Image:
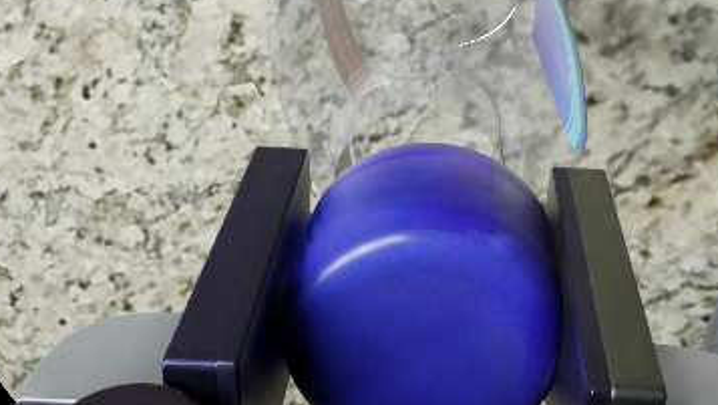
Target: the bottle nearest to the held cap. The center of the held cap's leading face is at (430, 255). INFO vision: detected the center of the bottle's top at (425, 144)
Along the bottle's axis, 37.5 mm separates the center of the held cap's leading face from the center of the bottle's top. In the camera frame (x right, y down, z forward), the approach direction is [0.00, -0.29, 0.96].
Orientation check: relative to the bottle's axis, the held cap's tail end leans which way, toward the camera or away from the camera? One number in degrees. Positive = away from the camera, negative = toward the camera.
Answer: 2
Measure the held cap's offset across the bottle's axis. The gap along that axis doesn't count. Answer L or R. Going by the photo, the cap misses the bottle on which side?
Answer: R
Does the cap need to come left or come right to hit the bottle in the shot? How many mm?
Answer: Left, 1.9 mm
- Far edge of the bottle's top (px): (419, 226)
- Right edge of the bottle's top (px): (515, 150)
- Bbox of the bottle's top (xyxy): [335, 58, 514, 225]
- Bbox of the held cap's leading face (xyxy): [305, 141, 554, 359]
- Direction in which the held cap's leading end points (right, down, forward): [0.01, -0.33, 0.95]
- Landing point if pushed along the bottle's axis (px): (436, 143)
